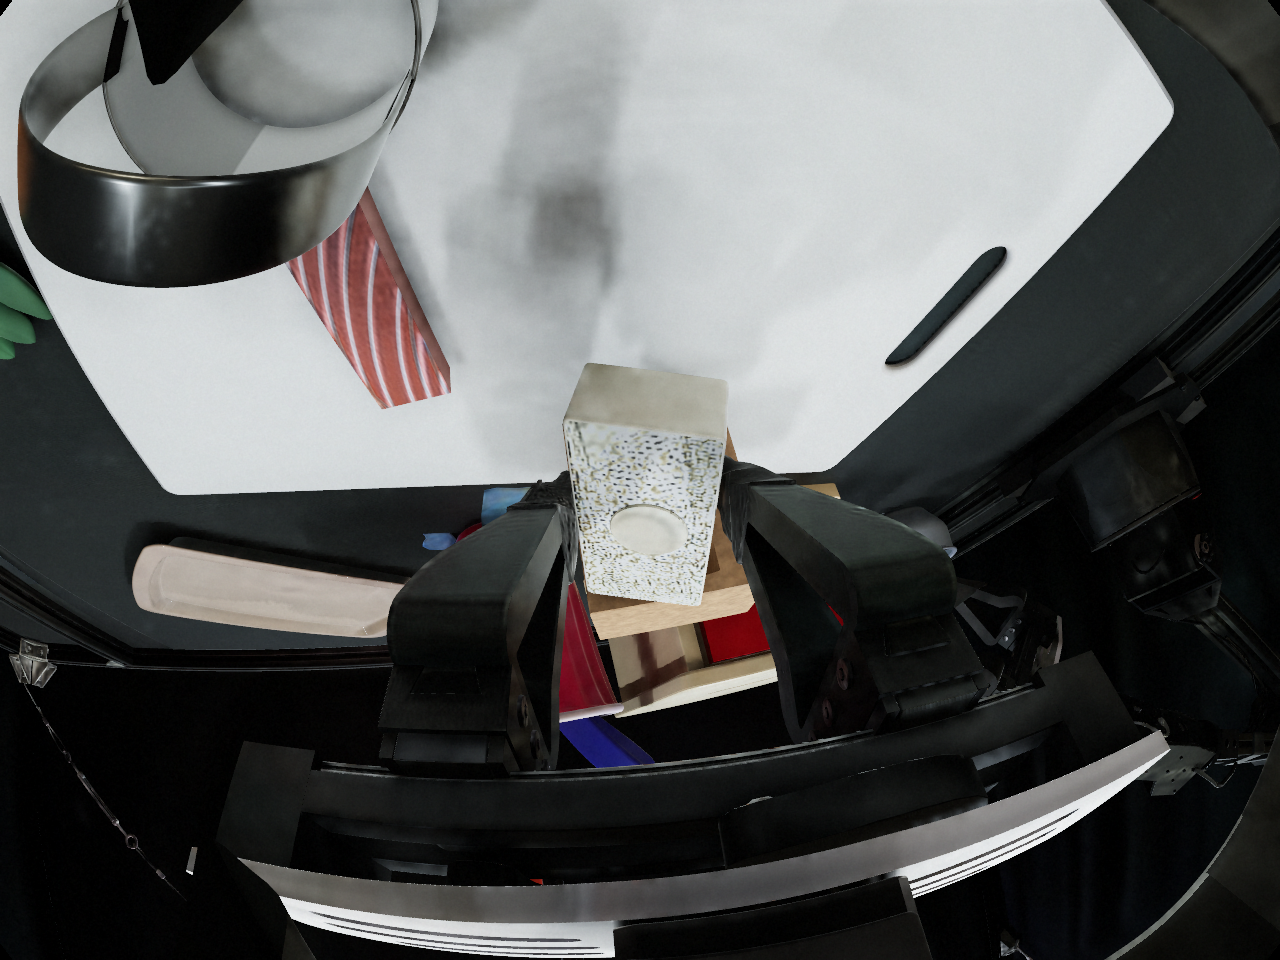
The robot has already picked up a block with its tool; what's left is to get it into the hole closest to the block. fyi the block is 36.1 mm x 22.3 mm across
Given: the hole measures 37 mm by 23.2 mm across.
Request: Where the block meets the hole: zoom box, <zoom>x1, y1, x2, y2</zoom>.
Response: <zoom>400, 380, 780, 760</zoom>
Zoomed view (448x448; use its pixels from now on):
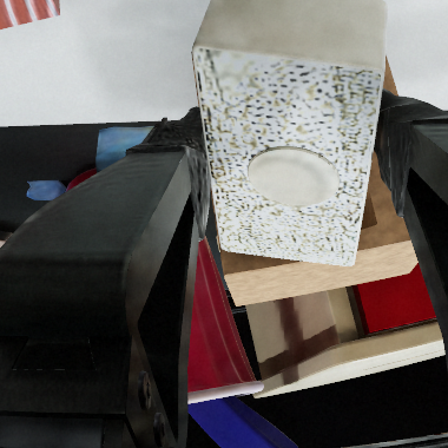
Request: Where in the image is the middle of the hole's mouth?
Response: (309, 202)
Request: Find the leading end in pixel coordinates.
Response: (292, 226)
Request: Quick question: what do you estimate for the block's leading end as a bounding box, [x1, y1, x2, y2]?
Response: [220, 187, 360, 267]
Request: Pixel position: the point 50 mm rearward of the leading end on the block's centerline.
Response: (293, 99)
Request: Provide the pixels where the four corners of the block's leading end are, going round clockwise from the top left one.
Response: (236, 187), (360, 202), (353, 267), (220, 251)
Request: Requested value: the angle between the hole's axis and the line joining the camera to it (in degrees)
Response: 20 degrees
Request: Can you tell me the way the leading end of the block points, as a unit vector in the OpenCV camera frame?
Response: [0.01, 0.68, 0.73]
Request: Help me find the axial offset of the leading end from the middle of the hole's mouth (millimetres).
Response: 11.2 mm
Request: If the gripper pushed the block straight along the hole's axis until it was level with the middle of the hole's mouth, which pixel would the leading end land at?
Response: (292, 237)
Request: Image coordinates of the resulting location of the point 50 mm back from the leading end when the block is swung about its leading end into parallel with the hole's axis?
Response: (295, 153)
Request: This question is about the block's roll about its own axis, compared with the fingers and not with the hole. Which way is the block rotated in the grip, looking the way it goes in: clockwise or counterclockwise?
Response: clockwise
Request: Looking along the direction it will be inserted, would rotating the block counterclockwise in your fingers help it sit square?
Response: Yes
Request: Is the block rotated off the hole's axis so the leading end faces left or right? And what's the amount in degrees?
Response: right, 2 degrees
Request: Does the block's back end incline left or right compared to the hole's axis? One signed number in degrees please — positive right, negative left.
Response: -2
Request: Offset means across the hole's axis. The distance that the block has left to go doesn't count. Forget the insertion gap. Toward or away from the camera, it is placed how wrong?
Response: Too much toward the camera
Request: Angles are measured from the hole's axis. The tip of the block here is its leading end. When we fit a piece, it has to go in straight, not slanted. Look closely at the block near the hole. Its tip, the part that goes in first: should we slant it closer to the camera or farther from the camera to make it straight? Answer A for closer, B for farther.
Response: B
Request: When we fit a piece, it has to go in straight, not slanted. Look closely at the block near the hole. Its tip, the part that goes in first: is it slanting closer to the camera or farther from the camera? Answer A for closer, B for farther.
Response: A
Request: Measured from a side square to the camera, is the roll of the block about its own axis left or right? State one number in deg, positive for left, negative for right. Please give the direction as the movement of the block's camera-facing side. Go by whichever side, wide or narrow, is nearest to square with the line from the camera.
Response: 8
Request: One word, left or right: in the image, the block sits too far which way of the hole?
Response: left
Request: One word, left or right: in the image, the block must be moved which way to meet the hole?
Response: right
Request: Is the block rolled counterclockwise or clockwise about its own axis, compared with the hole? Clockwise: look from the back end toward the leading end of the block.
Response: clockwise
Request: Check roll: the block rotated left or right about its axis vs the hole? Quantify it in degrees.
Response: left, 19 degrees
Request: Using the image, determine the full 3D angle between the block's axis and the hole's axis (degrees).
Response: 16 degrees
